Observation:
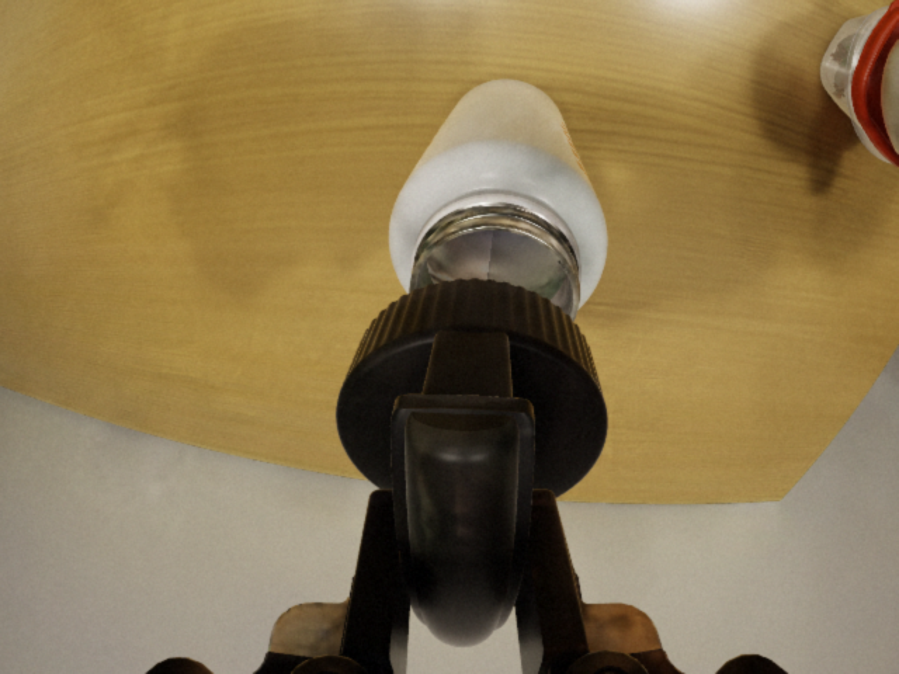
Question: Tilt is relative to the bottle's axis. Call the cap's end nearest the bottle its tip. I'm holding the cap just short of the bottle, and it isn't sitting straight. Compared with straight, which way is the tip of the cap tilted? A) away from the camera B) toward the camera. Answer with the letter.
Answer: A
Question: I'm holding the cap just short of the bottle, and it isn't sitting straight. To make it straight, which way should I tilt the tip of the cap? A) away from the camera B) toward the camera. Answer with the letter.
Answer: B
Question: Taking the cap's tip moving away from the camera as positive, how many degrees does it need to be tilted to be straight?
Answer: -5°
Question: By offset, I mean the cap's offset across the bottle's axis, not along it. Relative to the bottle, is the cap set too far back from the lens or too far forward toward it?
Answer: Too far back from the lens, 2.8 mm.
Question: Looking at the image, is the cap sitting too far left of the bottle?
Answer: Yes
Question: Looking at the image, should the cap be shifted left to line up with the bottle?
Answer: No
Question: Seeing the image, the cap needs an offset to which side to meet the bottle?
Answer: The right
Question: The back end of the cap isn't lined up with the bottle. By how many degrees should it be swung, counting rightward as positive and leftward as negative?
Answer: -3°
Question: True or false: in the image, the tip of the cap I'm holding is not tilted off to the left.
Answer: False
